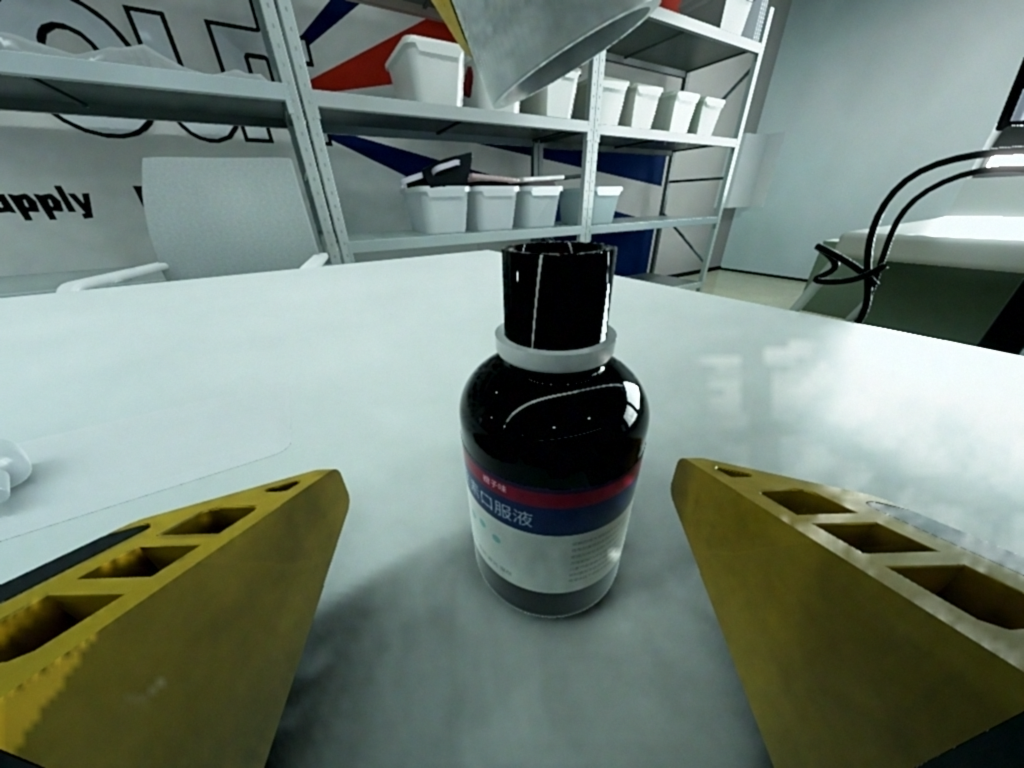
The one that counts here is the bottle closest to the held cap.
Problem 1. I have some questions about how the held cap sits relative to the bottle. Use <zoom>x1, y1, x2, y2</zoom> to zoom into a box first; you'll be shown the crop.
<zoom>390, 0, 840, 450</zoom>
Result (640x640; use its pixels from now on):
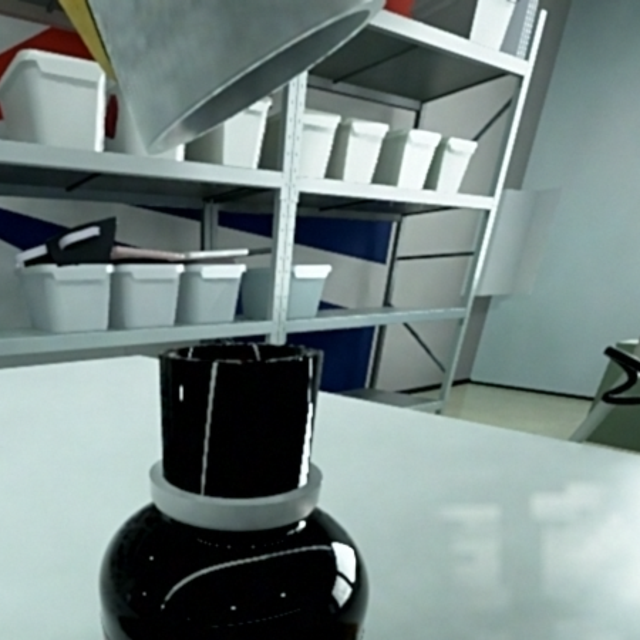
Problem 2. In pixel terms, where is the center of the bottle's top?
(239, 351)
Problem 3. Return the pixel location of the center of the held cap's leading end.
(255, 88)
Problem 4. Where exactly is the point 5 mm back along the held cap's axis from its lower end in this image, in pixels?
(239, 29)
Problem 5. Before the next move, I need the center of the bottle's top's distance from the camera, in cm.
7.3 cm
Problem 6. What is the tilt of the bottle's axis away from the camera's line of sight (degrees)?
84
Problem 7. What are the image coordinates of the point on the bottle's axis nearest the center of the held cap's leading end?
(250, 93)
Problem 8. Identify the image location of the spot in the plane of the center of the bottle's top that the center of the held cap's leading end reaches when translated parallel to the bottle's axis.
(243, 353)
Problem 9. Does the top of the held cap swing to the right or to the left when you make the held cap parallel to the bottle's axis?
Right
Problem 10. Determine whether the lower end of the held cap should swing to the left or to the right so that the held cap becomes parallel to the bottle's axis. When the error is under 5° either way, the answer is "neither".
Left
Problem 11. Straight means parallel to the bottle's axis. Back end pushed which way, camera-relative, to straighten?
Away from the camera.
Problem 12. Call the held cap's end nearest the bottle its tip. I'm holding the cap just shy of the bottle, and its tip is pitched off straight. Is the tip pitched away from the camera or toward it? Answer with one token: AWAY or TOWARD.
AWAY
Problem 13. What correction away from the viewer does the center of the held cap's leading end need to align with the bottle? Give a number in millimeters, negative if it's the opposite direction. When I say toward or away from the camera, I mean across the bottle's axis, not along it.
2
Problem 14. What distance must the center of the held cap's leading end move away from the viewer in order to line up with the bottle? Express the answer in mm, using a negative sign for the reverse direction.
2
